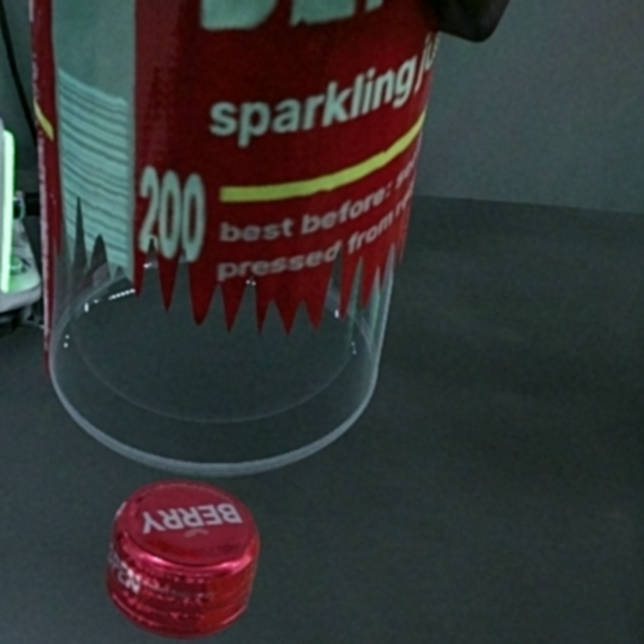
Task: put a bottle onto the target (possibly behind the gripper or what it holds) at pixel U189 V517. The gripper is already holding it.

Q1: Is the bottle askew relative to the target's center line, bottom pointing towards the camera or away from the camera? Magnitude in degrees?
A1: Away, 11°
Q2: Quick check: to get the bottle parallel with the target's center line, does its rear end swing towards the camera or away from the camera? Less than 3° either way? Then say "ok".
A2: Away
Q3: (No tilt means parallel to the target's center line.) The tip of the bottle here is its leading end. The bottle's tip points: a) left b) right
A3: b
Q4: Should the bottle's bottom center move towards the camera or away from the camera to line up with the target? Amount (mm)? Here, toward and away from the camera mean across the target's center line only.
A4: Away, 2.2 mm
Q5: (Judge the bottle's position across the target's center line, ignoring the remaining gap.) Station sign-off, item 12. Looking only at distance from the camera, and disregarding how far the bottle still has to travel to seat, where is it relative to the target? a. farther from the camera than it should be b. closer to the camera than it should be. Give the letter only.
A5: b
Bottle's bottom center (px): [210, 373]
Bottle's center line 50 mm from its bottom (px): [228, 94]
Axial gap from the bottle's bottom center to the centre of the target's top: 32.2 mm
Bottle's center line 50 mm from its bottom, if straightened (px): [267, 67]
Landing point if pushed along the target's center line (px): [181, 523]
